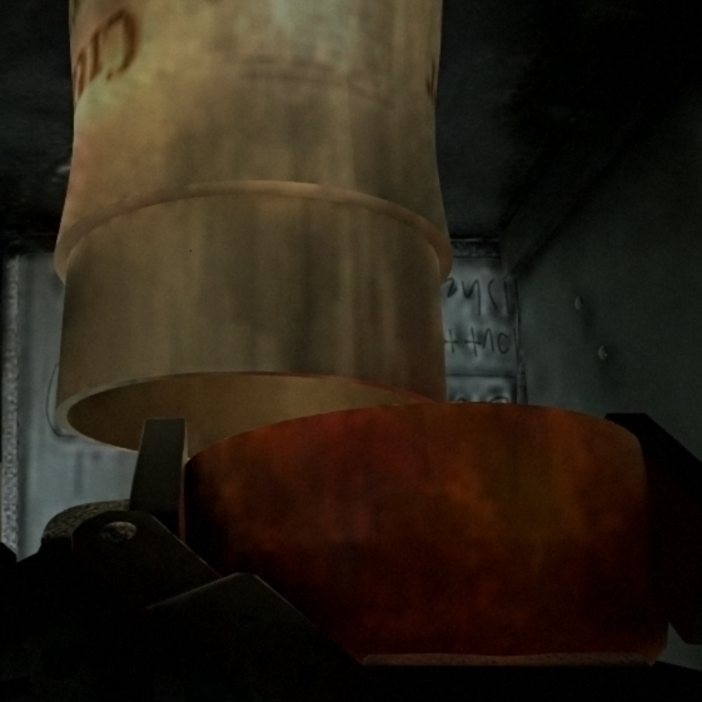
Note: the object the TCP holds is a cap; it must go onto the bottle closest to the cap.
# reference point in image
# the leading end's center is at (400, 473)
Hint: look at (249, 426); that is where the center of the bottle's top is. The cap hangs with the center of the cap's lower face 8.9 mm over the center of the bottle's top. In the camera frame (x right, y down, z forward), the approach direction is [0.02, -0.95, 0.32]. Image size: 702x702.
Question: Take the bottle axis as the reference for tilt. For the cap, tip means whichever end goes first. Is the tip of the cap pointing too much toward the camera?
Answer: No
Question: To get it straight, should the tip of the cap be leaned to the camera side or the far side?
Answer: Lean it 4.1° to the camera side.
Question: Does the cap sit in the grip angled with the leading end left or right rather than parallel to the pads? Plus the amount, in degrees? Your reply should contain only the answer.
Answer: 0.2° left
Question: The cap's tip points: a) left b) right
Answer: a
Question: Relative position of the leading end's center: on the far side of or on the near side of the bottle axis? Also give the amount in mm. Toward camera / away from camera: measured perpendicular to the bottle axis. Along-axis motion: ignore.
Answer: 2.5 mm to the near side
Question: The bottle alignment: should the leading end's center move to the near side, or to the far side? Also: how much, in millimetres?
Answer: 2.5 mm to the far side
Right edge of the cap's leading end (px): (630, 464)
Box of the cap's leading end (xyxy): [180, 400, 639, 519]
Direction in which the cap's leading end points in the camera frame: [-0.01, -0.92, 0.39]
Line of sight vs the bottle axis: 76.6°
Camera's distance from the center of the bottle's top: 16.3 cm
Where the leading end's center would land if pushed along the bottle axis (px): (398, 422)
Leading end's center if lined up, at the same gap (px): (249, 476)
